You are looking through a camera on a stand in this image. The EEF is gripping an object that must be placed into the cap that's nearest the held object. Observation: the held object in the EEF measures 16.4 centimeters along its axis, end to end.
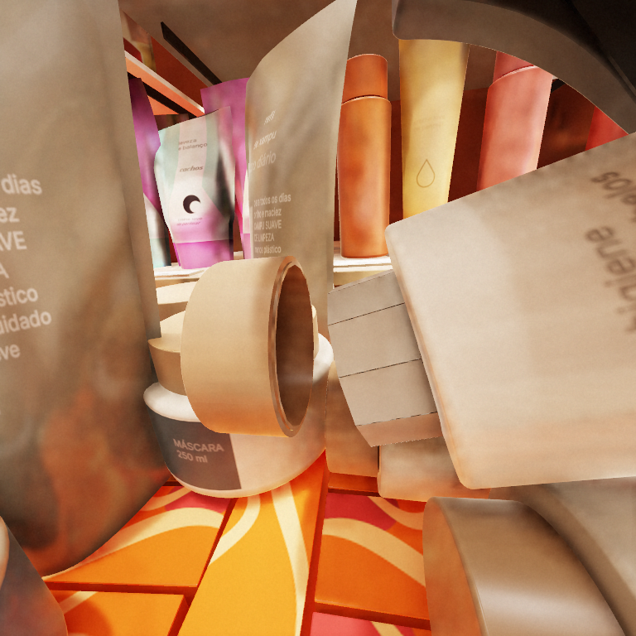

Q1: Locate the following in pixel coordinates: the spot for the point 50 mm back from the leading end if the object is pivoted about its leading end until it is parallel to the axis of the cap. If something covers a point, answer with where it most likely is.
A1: [577, 361]
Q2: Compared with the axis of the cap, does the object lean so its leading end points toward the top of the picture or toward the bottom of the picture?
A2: down
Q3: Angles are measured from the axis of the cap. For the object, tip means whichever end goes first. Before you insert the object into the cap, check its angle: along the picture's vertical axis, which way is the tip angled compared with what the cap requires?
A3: Down
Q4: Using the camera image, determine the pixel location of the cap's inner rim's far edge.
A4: [313, 345]
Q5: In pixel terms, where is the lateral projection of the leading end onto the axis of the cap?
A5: [354, 342]
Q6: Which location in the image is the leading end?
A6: [355, 361]
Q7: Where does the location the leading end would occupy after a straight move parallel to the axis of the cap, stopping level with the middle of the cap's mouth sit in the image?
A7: [300, 361]
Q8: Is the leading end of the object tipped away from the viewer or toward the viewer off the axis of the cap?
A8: away
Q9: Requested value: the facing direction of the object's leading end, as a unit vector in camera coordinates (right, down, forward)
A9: [-0.92, 0.27, 0.29]
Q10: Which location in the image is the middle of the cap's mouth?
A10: [300, 343]
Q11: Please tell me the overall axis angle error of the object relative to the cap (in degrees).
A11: 16.4 degrees
